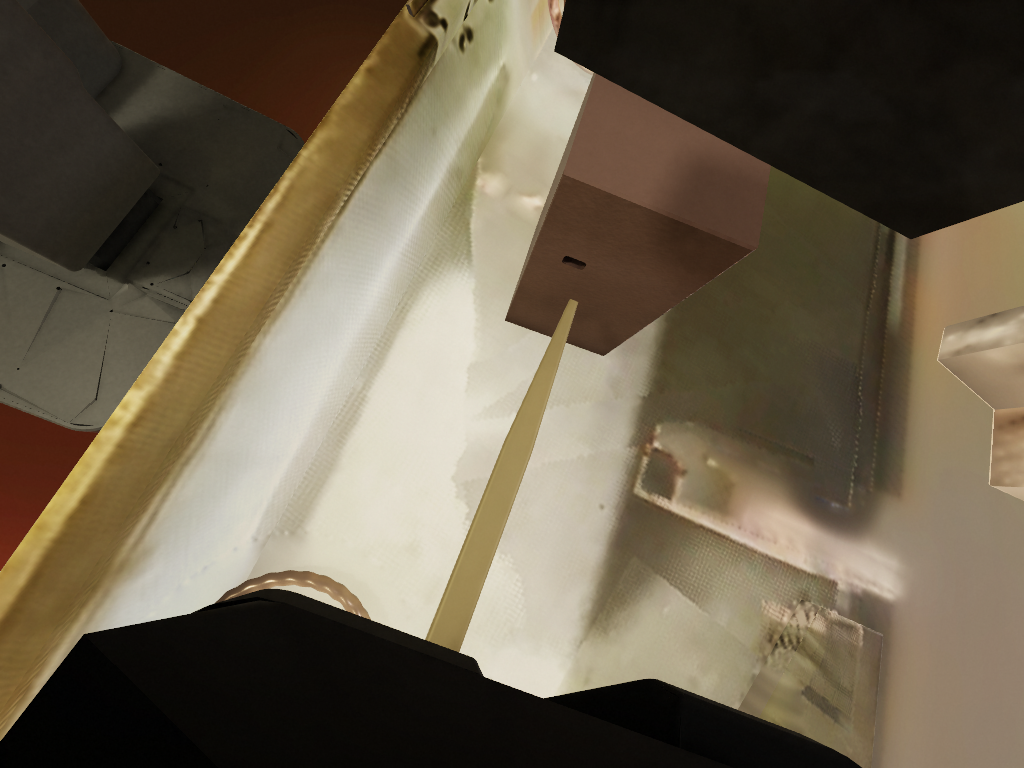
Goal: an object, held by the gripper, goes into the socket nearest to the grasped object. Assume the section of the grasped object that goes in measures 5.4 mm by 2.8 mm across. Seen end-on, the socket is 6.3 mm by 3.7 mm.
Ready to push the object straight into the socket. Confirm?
Not yet. Tilt the object's back end 4° to the right, pivoting on its leading end. Shift the object 3 mm to the left and 4 mm toward the viewer. Then push it straight in.
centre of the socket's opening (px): (574, 263)
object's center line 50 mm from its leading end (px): (505, 479)
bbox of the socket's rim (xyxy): [562, 256, 586, 269]
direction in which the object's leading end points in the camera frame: [0.36, -0.90, 0.26]
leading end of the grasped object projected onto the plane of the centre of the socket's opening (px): (581, 273)
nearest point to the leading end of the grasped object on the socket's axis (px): (565, 292)
